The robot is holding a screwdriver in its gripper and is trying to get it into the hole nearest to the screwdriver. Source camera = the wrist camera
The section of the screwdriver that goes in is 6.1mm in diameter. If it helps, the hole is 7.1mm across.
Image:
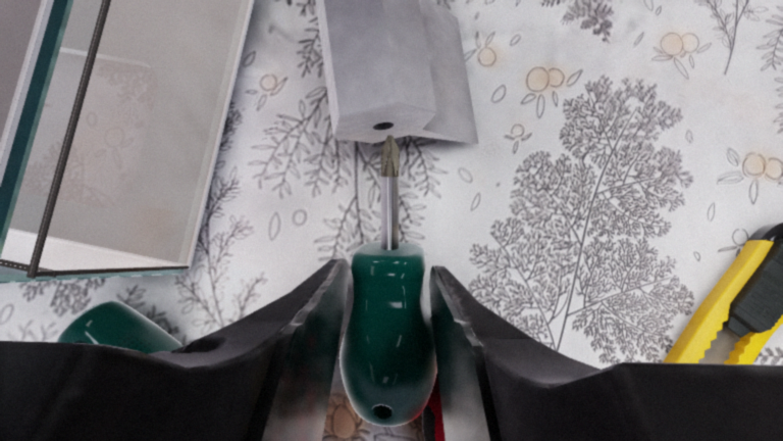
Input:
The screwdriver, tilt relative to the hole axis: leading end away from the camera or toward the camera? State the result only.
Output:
toward
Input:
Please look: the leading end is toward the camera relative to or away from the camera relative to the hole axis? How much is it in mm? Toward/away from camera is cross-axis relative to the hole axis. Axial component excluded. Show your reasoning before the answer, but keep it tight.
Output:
Leading end at (390, 135), hole at (383, 126)
Gap along the axis ≈ 4.4 mm
Pushed straight in, it lands at (388, 122)
Its miss has a component of 3.4 px toward the camera
Scale that way ≈ 1.03 px/mm
Offset = 3.4 / 1.03 = 3.3 mm
Answer: toward, 3.3 mm
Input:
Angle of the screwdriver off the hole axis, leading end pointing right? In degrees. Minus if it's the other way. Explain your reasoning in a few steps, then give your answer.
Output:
Leading end at (390, 135)
50 mm back along its center line: (389, 282)
If it were straight, that would be at (412, 289)
The difference has a component of 23.0 px left
At about 3.04 px/mm, that's 23.0 / 3.04 = 7.6 mm
Its back end leans asin(7.6 / 50) = 9° that way, so its leading end points right
Answer: 9
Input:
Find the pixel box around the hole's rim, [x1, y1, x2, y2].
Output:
[372, 122, 393, 130]
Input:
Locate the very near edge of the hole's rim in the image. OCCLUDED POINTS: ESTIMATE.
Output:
(382, 122)
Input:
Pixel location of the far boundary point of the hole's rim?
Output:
(383, 129)
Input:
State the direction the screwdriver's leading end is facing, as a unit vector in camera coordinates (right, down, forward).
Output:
[0.01, -0.98, -0.18]
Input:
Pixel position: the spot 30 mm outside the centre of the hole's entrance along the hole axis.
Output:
(396, 214)
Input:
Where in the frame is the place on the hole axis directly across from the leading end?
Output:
(385, 139)
